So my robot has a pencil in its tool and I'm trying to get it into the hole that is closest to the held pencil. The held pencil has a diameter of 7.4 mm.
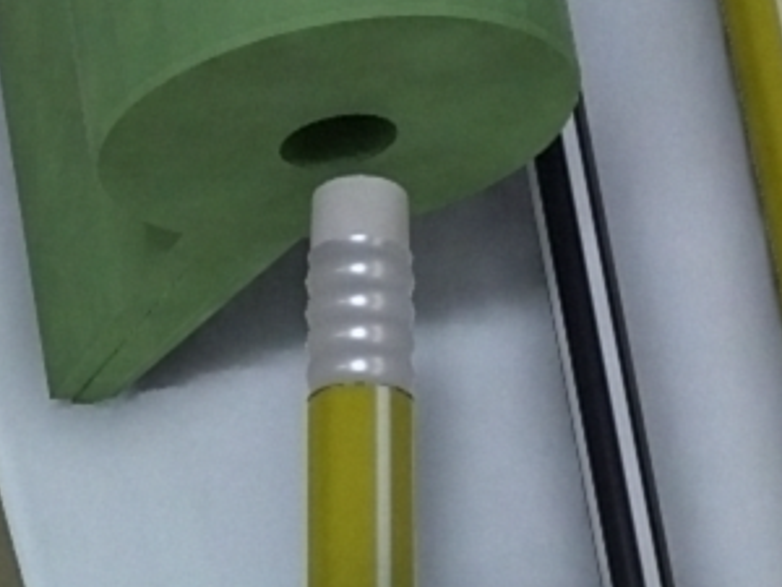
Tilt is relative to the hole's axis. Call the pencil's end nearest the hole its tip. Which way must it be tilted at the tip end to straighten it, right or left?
left
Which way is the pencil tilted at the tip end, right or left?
Right
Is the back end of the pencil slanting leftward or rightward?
It slants leftward.
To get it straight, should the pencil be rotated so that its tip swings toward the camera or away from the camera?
Toward the camera
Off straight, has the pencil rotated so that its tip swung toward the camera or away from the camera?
Away from the camera
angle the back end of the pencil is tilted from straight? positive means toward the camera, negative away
+4°
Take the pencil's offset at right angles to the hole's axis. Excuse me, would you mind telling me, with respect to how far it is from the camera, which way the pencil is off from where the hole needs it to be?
Too near the camera
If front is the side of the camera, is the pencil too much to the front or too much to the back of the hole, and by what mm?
Too much to the front, 4.2 mm.
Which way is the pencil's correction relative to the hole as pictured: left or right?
Left
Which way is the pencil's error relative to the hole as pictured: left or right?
Right
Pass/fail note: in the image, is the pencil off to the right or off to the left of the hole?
Off to the right
